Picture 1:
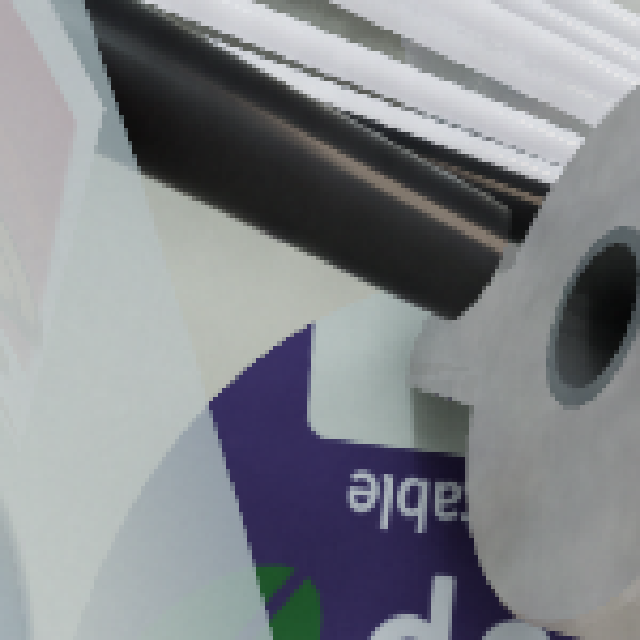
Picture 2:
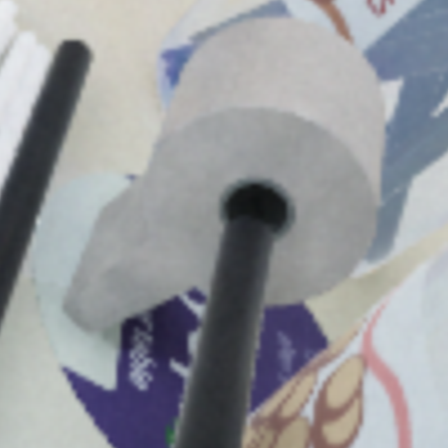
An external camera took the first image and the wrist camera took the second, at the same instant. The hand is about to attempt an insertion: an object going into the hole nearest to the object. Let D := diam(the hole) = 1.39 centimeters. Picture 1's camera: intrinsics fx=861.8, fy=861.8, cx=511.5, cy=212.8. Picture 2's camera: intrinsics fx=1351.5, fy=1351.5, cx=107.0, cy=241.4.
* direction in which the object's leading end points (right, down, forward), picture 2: [0.17, -0.43, 0.88]
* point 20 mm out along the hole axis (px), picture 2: (245,260)
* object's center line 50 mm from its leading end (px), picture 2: (224,359)
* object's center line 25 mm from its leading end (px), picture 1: (202,120)
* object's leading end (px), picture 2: (246,240)
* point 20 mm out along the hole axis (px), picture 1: (393,236)
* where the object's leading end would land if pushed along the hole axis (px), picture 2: (253,210)
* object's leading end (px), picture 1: (472,261)
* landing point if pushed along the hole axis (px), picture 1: (594,309)
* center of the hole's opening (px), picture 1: (594,314)
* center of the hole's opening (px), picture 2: (256,211)
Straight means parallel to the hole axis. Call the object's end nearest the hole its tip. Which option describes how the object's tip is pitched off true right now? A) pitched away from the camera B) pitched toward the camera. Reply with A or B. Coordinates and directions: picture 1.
A
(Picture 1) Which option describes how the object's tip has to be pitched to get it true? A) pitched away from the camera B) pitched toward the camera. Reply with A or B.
B
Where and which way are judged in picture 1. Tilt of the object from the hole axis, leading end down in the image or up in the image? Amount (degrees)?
down, 5.6°
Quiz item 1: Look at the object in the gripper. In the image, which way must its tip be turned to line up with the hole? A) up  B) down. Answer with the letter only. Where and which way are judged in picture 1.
A
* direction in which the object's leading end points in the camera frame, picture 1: [0.81, 0.45, 0.38]
